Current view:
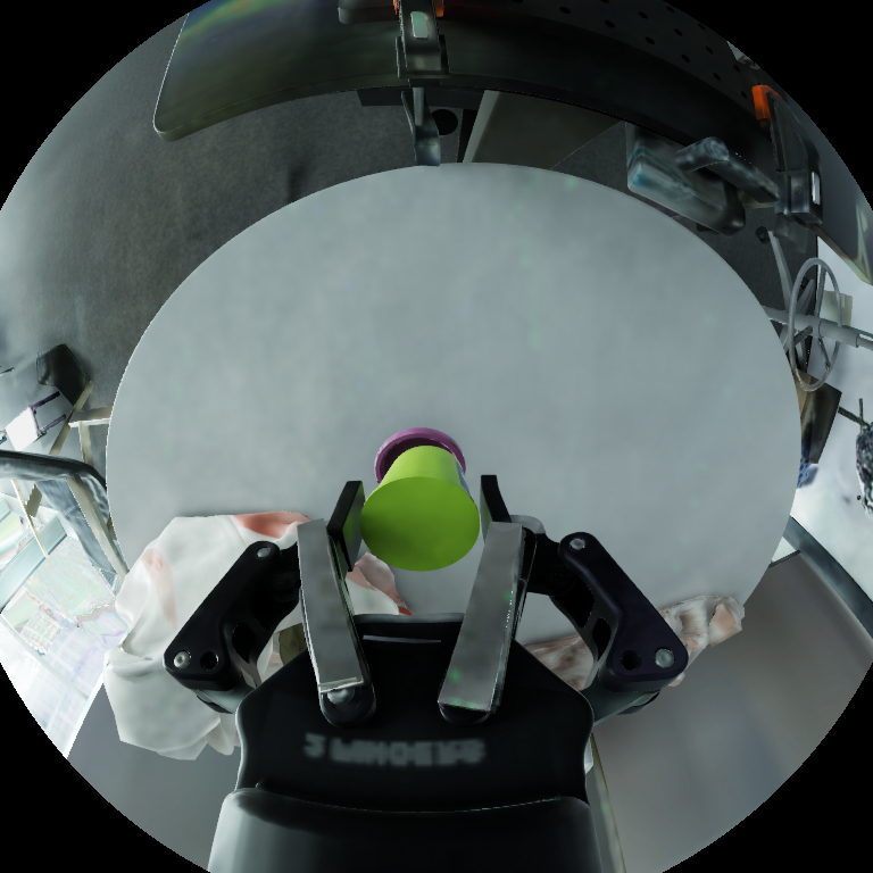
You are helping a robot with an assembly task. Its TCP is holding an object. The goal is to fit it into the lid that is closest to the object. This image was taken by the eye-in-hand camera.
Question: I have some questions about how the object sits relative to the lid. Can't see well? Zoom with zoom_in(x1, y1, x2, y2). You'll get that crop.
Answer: zoom_in(320, 420, 500, 600)
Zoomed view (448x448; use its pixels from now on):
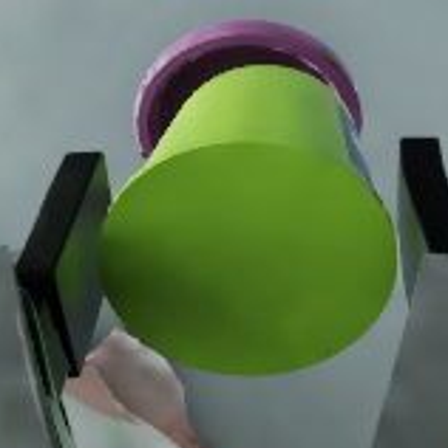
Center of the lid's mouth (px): (247, 128)
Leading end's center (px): (264, 143)
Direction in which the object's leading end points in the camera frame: [0.00, -0.31, 0.95]
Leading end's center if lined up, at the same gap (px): (245, 160)
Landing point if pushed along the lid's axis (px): (265, 113)
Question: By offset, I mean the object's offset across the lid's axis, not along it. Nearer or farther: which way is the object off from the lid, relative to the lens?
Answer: Nearer
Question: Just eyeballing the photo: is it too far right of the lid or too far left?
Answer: It's too far right.
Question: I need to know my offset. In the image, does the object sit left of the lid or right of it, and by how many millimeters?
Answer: Right of it, 4 mm
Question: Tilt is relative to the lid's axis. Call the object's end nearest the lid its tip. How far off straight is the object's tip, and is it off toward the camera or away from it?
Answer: 6°, away from the camera
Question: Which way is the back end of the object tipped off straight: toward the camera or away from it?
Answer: The back end is tipped toward the camera.
